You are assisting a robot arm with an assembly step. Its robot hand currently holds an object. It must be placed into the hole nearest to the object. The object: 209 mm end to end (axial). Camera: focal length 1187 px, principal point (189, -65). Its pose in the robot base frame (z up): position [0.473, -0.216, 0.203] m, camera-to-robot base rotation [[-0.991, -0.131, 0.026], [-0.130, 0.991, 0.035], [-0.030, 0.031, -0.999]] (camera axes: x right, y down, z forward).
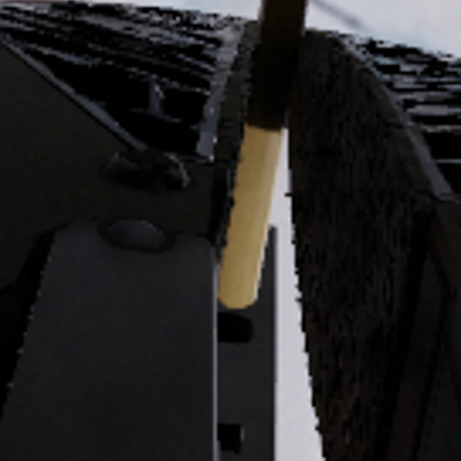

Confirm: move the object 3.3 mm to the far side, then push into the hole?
No. Tilt the object's tail end 5.6° to the near side, pivoting on its leading end. Then make that move, and push it straight in.
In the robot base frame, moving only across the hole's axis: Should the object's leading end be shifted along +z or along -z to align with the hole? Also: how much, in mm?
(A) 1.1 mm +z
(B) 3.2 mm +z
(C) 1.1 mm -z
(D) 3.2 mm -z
D
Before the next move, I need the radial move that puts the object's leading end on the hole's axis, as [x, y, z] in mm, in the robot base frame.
[-0.2, -0.9, -3.2]
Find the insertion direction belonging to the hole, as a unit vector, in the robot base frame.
[0.00, 0.96, -0.27]
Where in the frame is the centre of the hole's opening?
(229, 327)
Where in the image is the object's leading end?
(233, 300)
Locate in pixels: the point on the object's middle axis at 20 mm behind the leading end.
(259, 147)
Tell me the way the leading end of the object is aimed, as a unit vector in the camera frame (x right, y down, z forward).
[-0.15, 0.97, 0.21]
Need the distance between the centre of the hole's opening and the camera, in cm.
15.7 cm
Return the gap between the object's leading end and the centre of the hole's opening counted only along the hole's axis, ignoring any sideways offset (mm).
6.4 mm
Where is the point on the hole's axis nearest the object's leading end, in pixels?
(235, 284)
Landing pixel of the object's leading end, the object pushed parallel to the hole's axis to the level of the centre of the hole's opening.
(226, 344)
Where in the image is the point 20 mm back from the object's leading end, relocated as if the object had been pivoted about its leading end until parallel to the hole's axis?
(255, 153)
